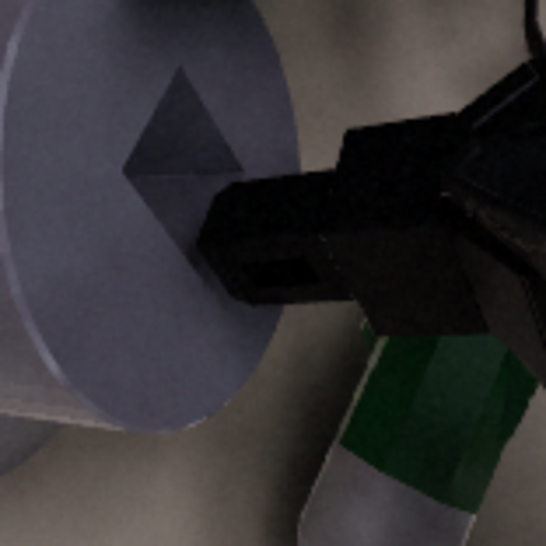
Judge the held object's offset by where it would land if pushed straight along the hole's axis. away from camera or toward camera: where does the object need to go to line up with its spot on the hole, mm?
toward camera, 4 mm
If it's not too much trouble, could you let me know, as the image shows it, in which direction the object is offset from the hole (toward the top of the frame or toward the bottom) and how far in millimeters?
Toward the bottom of the frame, 9 mm
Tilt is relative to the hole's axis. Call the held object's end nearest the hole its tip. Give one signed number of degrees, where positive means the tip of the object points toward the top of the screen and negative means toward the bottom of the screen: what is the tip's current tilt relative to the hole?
-4.4
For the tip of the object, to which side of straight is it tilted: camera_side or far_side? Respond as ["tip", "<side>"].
["tip", "camera_side"]
